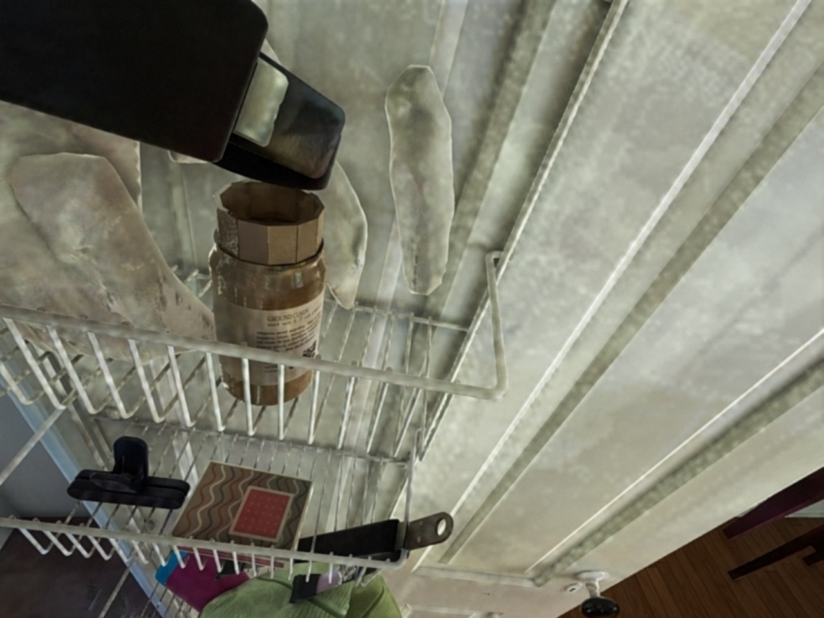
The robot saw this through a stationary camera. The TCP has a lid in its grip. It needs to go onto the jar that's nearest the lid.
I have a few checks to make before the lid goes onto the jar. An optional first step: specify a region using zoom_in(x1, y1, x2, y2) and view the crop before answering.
zoom_in(170, 40, 420, 290)
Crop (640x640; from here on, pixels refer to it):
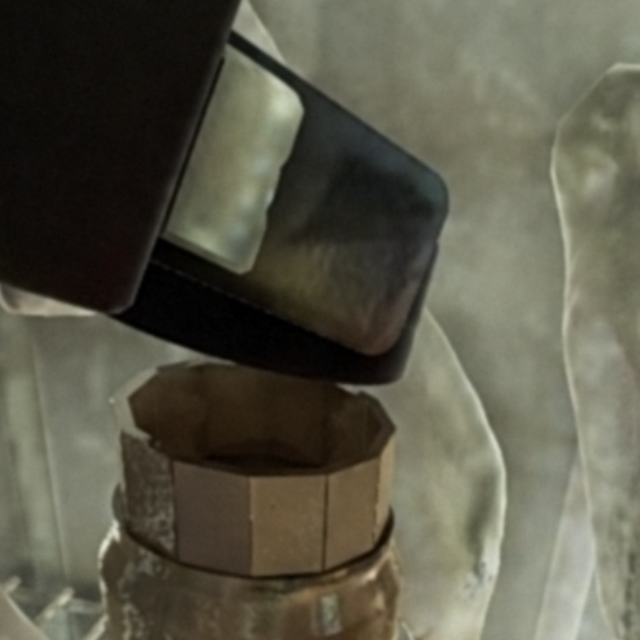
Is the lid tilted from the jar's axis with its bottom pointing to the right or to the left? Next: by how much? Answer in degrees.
9.2° left
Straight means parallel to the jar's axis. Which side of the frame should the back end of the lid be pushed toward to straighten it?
Left
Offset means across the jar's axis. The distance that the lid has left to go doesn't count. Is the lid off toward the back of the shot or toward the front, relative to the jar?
Toward the front
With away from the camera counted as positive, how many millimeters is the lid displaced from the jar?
-1.6 mm
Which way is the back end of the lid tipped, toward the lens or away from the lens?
Away from the lens
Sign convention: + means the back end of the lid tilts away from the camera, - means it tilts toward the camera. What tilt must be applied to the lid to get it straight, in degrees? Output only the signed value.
-8.4
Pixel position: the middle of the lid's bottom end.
[244, 323]
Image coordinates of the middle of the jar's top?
[259, 411]
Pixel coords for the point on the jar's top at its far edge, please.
[258, 357]
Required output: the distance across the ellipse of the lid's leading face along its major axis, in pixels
363
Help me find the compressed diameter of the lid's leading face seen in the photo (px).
74
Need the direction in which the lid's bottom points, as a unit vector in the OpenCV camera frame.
[-0.33, 0.84, 0.43]
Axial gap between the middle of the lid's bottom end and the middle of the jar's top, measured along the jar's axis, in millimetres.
13.4 mm
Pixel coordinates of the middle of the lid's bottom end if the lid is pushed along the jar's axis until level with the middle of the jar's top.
[244, 414]
